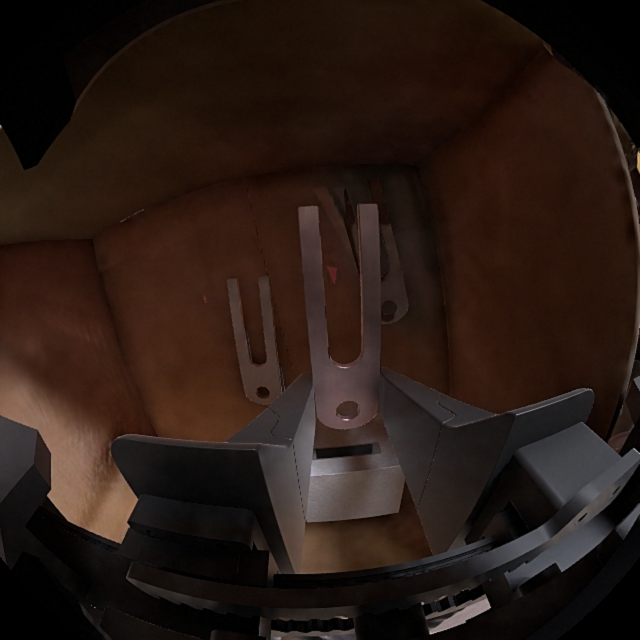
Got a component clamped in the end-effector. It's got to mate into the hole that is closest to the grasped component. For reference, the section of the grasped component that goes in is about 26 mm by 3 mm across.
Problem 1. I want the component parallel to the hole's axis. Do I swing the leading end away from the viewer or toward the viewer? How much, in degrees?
1° toward
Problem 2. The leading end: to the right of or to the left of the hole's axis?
Right
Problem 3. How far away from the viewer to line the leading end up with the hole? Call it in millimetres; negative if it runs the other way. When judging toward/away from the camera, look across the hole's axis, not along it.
13.4
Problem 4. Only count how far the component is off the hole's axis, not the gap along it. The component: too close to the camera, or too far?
Too close
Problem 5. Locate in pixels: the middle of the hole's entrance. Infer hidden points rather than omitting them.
x=344, y=451
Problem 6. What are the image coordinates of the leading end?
x=347, y=427
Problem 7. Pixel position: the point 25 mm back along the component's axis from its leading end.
x=346, y=376
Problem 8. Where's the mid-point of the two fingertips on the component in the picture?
x=339, y=382
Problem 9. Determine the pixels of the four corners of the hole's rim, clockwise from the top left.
x=314, y=449, x=372, y=443, x=375, y=453, x=315, y=458
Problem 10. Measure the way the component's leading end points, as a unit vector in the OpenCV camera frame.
[0.07, 0.95, 0.29]
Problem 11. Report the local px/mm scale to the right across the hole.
1.9
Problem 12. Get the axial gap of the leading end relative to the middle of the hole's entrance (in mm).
27.5
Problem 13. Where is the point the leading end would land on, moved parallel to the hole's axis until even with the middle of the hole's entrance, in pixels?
x=349, y=469
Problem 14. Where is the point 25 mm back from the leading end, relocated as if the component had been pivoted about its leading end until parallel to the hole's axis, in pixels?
x=345, y=376
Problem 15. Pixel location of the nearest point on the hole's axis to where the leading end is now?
x=342, y=409
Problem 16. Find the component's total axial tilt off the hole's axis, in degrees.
1
